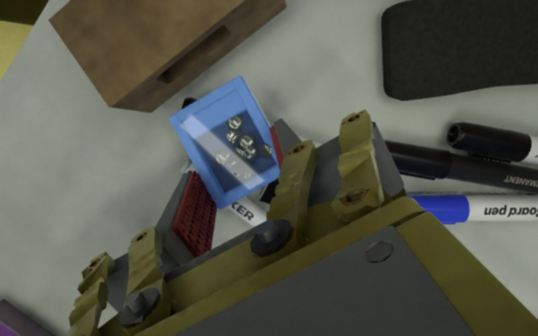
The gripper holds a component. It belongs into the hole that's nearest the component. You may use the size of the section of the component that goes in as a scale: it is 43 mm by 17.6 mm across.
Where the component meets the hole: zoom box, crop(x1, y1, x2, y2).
crop(100, 0, 360, 260)
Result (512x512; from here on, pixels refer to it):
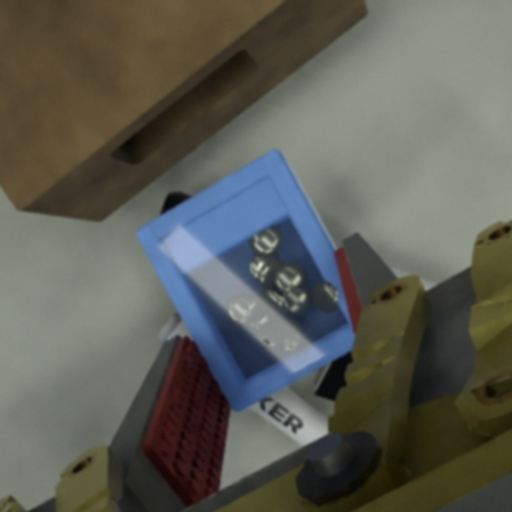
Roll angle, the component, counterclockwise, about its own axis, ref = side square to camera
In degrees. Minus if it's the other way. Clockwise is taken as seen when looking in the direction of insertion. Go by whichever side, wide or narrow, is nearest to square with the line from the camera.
9
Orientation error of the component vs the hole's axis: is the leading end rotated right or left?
Right
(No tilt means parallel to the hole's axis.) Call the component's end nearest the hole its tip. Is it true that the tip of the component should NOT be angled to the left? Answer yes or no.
no
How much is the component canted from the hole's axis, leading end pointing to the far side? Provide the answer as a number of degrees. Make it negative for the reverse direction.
1
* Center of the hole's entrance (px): (186, 110)
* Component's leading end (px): (212, 193)
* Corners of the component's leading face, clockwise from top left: (131, 230), (276, 145), (287, 158), (154, 236)
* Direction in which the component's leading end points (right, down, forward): [-0.48, -0.88, 0.02]
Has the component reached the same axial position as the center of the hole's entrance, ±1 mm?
No
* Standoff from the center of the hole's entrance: 22 mm
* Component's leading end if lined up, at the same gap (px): (234, 178)
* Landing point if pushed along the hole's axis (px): (164, 125)
